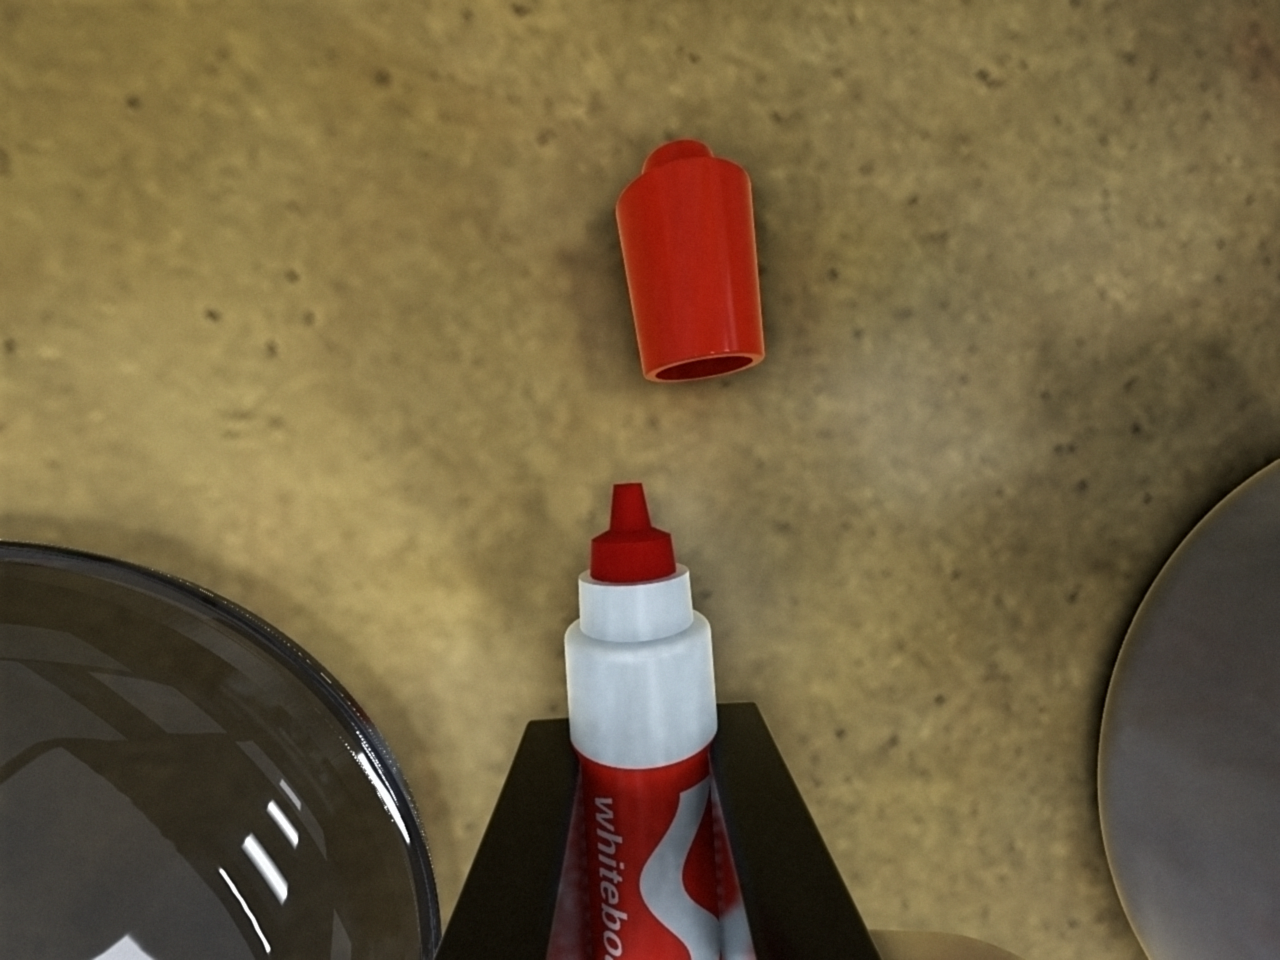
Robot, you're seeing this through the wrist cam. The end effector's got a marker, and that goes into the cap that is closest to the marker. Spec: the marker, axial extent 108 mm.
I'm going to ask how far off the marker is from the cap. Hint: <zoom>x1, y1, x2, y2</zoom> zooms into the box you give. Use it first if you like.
<zoom>250, 150, 970, 870</zoom>
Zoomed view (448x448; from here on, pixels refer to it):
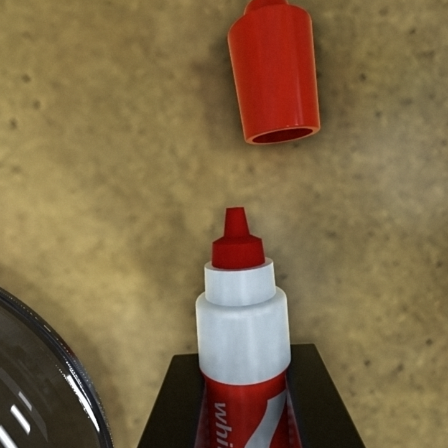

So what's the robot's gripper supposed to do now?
Swing the marker's tail end 3.7° right, pivoting on its leading end. Shift the marker 11.1 mm right and 12.7 mm to the far side. Then slide it straight in.
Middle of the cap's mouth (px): (282, 136)
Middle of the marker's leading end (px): (234, 207)
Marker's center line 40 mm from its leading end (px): (249, 425)

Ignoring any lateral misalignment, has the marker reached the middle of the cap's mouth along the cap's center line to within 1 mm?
No
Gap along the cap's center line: 13.7 mm
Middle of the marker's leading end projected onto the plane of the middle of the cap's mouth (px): (224, 131)
